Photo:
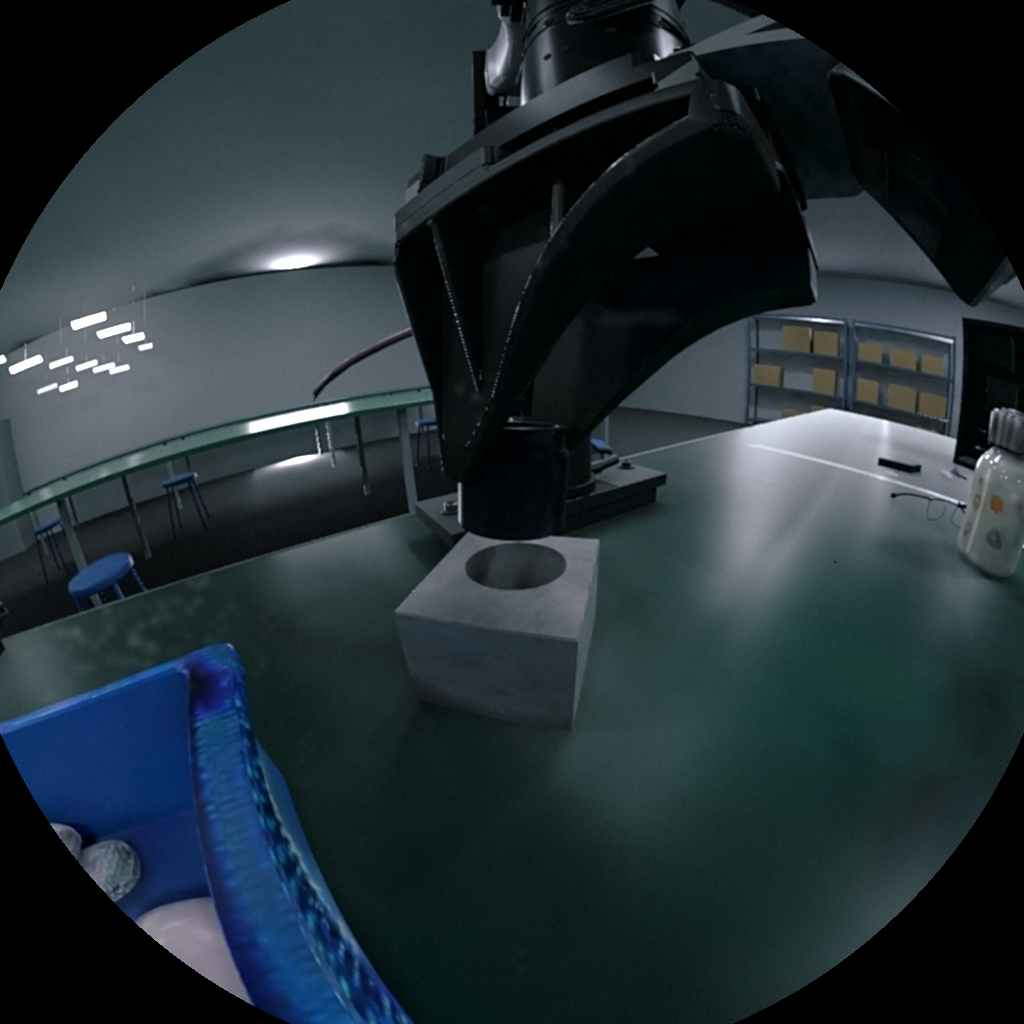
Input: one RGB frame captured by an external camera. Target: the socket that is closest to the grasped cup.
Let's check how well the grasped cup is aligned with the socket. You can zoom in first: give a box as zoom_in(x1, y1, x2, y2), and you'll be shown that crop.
zoom_in(340, 350, 630, 640)
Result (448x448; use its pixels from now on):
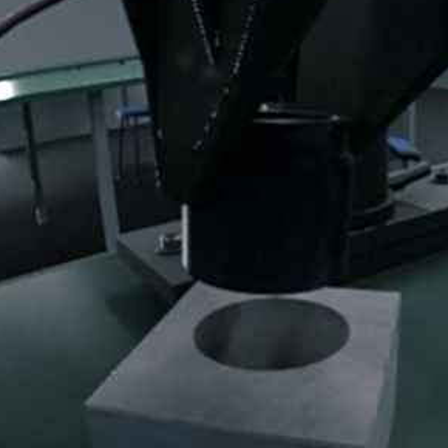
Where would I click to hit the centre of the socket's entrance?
(271, 330)
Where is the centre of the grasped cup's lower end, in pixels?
(264, 268)
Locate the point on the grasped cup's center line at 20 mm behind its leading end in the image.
(266, 185)
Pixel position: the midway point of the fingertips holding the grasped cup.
(275, 194)
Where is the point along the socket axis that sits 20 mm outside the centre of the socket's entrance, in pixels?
(267, 258)
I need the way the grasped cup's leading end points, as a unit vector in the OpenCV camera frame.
[-0.02, 0.95, 0.30]
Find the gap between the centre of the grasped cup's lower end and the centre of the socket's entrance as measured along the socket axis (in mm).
19.6
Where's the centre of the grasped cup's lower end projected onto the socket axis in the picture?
(267, 259)
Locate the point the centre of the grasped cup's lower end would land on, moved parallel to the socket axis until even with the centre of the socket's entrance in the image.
(268, 340)
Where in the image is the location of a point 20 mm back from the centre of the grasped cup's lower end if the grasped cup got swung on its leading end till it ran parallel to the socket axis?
(260, 186)
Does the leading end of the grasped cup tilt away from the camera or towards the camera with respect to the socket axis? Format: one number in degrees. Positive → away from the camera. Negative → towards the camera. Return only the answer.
-3
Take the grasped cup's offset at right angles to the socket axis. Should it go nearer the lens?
No
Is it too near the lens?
Yes
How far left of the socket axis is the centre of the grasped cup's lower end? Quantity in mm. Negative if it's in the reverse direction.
+0.7
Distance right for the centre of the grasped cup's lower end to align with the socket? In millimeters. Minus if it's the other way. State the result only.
+0.7
